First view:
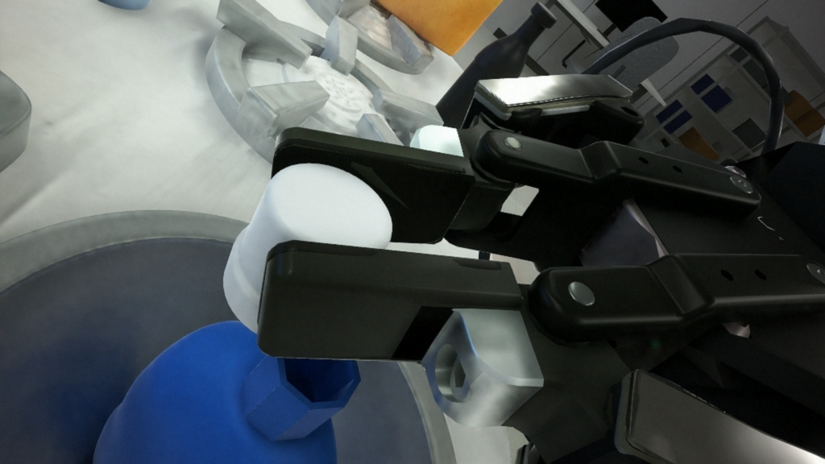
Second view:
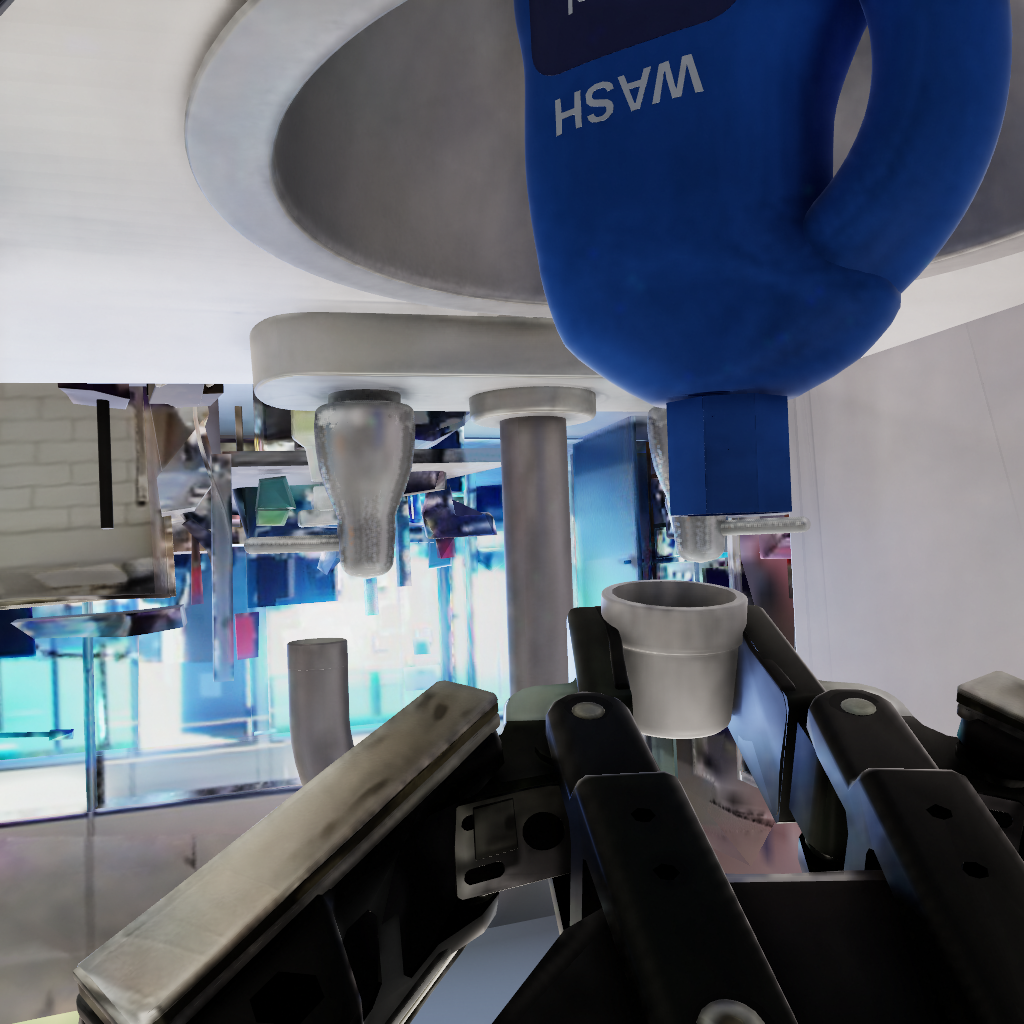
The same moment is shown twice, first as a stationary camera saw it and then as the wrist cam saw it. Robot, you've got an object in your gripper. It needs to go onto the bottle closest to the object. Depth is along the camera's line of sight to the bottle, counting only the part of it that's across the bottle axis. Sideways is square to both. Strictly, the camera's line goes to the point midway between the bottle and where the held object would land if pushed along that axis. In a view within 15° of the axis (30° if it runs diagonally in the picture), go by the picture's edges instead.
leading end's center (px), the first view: [293, 288]
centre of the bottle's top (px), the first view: [320, 363]
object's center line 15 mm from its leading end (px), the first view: [318, 236]
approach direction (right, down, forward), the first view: [-0.59, 0.58, 0.56]
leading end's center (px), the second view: [673, 593]
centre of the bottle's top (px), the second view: [729, 514]
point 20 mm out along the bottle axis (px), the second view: [735, 637]
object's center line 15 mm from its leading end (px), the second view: [671, 675]
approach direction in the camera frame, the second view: [-0.04, -1.00, 0.04]
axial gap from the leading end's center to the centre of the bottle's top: 13 mm
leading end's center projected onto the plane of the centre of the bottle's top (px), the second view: [670, 518]
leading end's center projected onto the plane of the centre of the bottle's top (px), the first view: [264, 320]
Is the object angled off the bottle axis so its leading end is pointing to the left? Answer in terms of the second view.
no
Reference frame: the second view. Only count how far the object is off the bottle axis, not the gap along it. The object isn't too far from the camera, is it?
Yes, it is.
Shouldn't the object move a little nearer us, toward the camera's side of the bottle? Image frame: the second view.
Yes
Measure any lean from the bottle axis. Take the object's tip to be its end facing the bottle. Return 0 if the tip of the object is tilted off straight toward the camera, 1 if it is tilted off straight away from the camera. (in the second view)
0
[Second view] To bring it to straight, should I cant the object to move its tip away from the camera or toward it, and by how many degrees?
Tip away from the camera, 8.5°
